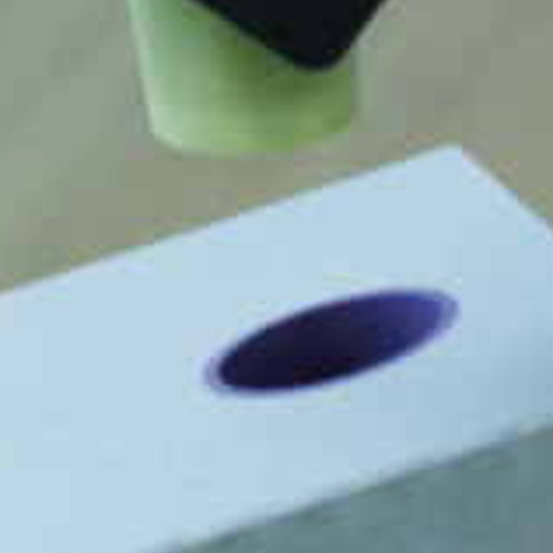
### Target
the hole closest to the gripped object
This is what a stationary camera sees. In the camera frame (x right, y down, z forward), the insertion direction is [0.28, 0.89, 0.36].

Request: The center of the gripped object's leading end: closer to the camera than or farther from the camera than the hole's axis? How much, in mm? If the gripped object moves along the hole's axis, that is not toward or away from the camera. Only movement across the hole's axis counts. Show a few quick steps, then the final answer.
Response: Leading end at (259, 113), hole at (330, 340)
Gap along the axis ≈ 22.1 mm
Pushed straight in, it lands at (340, 386)
Its miss has a component of 46.9 px closer to the camera
Scale that way ≈ 4.08 px/mm
Offset = 46.9 / 4.08 = 11.5 mm
Answer: 11.5 mm closer
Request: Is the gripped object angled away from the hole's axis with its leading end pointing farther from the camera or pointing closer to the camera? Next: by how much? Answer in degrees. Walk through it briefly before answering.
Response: If it were straight, the gripped object would be seen about 77° from end-on
It's seen about 69° from end-on
Its tail end leans 77 - 69 = 8° closer to the camera, so its leading end points farther from the camera
Answer: 8 degrees farther
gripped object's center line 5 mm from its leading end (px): (251, 49)
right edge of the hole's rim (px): (442, 307)
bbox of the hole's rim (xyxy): [218, 293, 443, 390]
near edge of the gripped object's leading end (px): (268, 154)
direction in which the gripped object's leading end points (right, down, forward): [0.12, 0.86, 0.50]
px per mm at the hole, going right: 12.4
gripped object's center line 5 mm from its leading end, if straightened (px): (240, 48)
